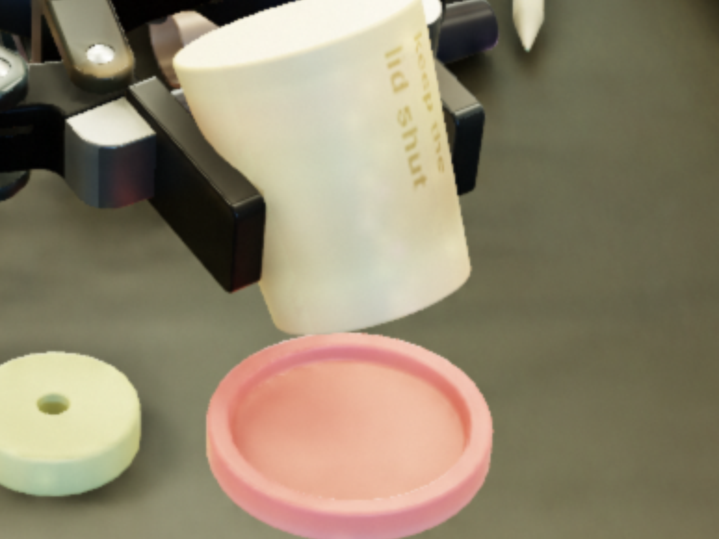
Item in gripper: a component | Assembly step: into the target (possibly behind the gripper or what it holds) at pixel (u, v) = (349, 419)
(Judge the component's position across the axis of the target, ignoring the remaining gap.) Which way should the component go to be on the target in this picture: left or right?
left
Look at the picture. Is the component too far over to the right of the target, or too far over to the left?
right
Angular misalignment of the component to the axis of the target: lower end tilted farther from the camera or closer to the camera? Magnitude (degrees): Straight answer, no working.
closer, 20°
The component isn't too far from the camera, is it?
Yes, it is.
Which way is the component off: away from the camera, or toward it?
away
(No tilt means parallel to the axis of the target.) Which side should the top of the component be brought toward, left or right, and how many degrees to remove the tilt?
Right, 18°
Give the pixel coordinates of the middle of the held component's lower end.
[372, 296]
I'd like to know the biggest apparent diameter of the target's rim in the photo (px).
240 px
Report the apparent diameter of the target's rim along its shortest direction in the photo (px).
154 px
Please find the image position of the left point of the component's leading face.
[274, 322]
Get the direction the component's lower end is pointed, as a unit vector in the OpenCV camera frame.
[0.27, 0.91, 0.32]
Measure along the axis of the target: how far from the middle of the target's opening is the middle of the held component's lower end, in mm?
28.1 mm
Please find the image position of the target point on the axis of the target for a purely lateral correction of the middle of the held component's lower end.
[355, 301]
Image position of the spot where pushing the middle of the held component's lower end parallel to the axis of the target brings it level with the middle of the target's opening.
[366, 414]
